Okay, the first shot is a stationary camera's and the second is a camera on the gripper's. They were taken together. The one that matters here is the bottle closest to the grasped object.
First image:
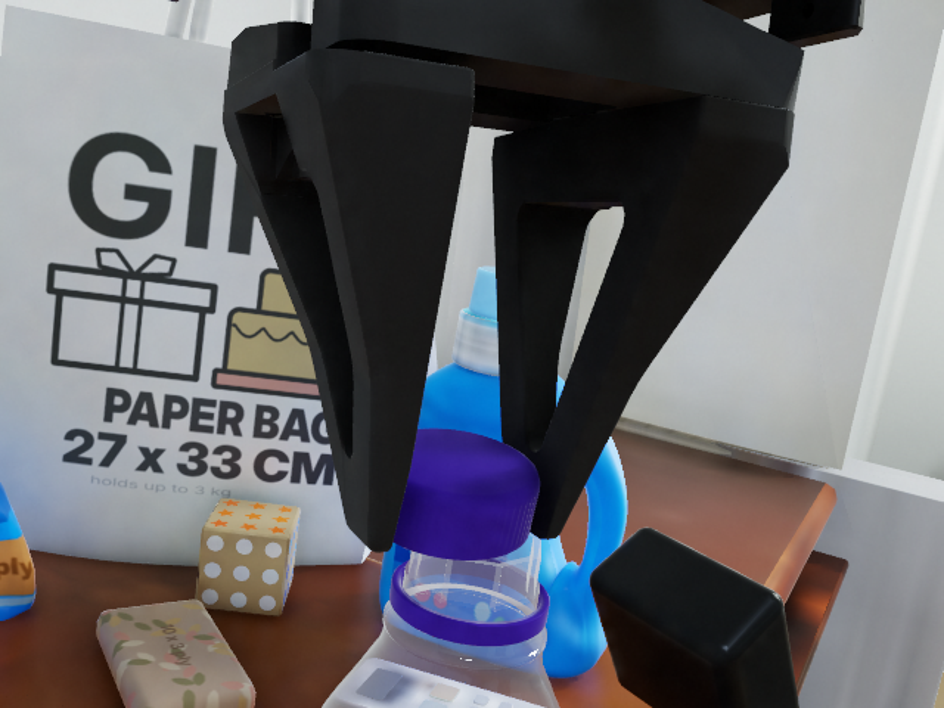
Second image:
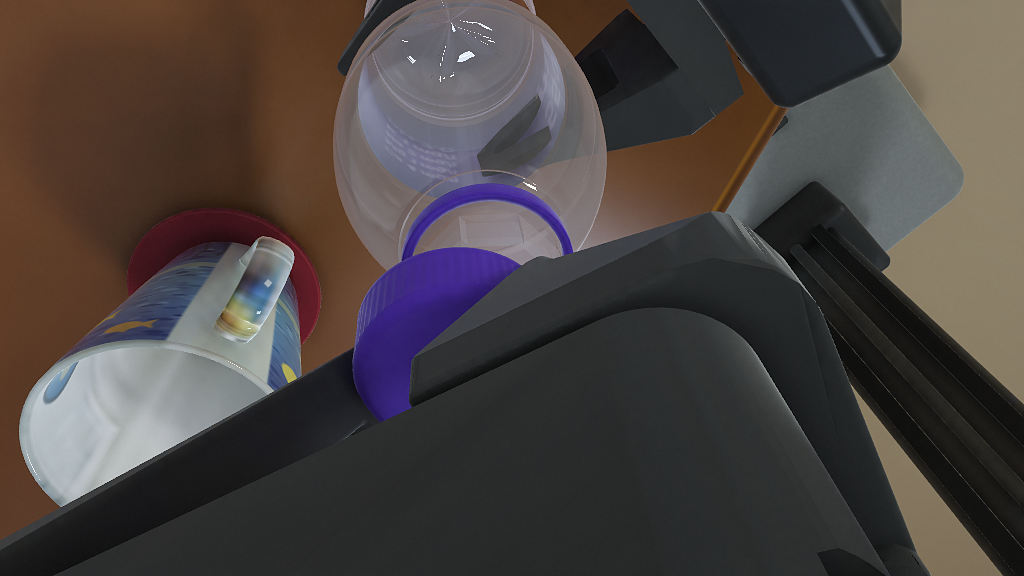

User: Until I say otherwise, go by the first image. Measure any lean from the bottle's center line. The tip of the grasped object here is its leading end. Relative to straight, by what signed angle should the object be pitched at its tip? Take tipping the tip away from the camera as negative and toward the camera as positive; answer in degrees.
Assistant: +7°
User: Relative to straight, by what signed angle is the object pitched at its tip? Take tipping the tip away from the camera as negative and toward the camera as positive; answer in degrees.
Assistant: -7°
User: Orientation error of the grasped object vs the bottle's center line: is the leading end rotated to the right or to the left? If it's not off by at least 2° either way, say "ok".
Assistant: ok
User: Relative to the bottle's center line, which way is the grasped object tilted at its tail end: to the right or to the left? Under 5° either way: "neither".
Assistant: neither
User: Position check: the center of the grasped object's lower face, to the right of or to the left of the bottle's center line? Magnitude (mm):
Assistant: 6 mm left
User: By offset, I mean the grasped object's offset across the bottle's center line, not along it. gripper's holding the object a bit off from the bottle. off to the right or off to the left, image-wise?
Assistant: to the left
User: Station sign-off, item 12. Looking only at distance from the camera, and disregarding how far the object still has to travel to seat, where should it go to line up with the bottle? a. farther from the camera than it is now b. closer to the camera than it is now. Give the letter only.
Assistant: a
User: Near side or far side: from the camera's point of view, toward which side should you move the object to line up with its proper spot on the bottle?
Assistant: Far side
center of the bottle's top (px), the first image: x=478, y=536
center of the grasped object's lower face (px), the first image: x=447, y=517
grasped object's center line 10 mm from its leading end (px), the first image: x=456, y=466
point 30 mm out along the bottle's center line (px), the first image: x=504, y=376
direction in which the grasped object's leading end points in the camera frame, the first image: [-0.16, 0.94, 0.30]
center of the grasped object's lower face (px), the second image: x=455, y=327
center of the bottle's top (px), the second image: x=493, y=303
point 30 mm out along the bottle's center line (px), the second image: x=512, y=428
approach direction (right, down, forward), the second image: [-0.10, -0.50, 0.86]
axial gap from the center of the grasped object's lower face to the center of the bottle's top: 3 mm
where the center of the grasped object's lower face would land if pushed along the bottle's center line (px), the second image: x=454, y=315
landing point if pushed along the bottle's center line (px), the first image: x=444, y=535
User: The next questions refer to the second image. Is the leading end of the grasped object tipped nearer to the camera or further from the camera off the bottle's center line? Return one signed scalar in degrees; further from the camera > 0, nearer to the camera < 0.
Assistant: -7
